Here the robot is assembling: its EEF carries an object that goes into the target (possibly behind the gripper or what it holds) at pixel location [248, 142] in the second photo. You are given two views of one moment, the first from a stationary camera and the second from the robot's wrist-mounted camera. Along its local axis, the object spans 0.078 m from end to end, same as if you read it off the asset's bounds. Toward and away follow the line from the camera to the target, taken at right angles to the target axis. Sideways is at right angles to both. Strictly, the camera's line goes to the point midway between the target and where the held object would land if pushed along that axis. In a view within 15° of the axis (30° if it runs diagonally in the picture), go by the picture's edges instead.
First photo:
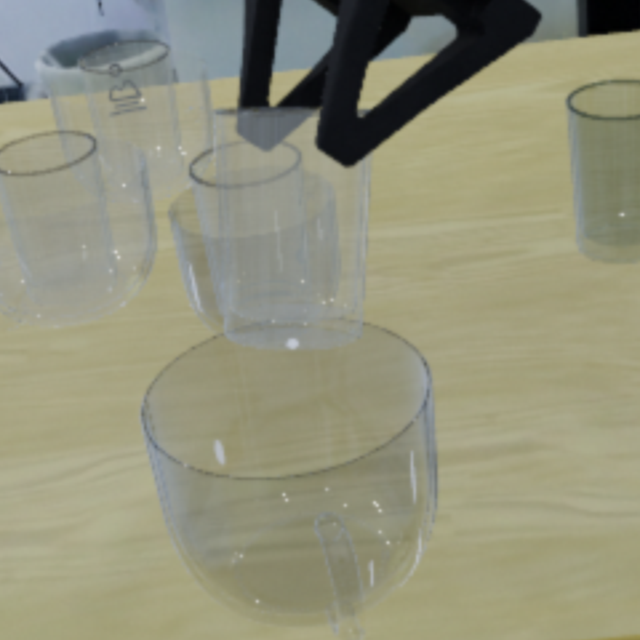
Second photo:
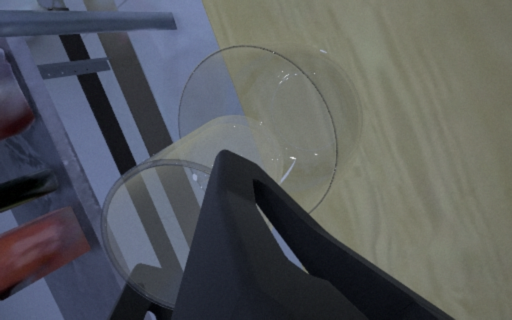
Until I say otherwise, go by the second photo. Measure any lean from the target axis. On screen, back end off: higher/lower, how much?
Lower, 10°
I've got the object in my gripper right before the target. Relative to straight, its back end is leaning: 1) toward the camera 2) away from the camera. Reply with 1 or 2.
1
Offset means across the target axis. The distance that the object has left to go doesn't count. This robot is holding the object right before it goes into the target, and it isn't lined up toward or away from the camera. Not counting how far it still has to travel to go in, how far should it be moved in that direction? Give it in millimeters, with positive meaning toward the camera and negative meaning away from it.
-2 mm
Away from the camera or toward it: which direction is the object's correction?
Away from the camera.
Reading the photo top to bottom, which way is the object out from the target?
Toward the bottom
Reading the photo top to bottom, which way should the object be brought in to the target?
Toward the top
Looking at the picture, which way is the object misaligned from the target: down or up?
Down
